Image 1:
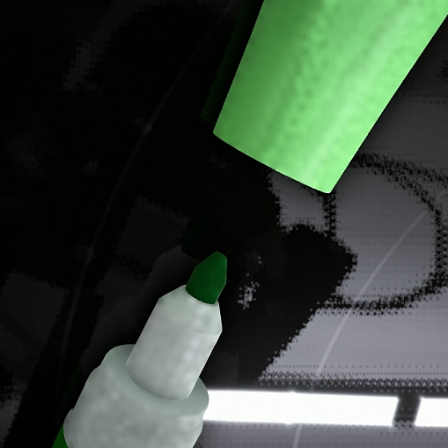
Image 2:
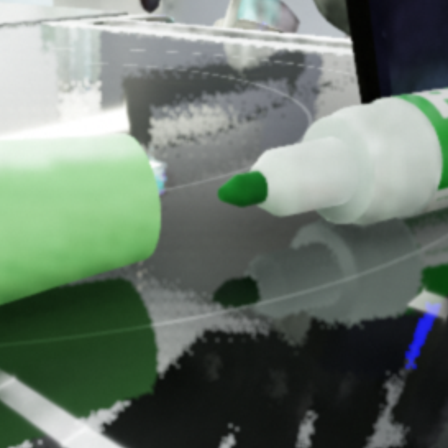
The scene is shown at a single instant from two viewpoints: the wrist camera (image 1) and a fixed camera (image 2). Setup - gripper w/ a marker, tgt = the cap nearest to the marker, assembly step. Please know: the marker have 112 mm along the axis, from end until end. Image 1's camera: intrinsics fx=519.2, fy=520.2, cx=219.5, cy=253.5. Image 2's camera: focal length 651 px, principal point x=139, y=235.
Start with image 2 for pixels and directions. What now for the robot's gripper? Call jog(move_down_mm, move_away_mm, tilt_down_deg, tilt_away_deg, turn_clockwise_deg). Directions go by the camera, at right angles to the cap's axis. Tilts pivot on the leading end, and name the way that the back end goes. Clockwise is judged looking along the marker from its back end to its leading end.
jog(-1.6, -0.9, 1, 0, 0)
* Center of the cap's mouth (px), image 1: x=271, y=162
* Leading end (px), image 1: x=221, y=254
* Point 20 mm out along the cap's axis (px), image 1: x=196, y=306
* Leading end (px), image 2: x=220, y=194
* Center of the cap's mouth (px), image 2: x=130, y=197
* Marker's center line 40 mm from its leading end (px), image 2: x=437, y=149
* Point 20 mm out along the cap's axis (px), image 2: x=266, y=173
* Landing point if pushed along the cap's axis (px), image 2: x=129, y=211
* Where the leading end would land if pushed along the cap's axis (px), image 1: x=269, y=160
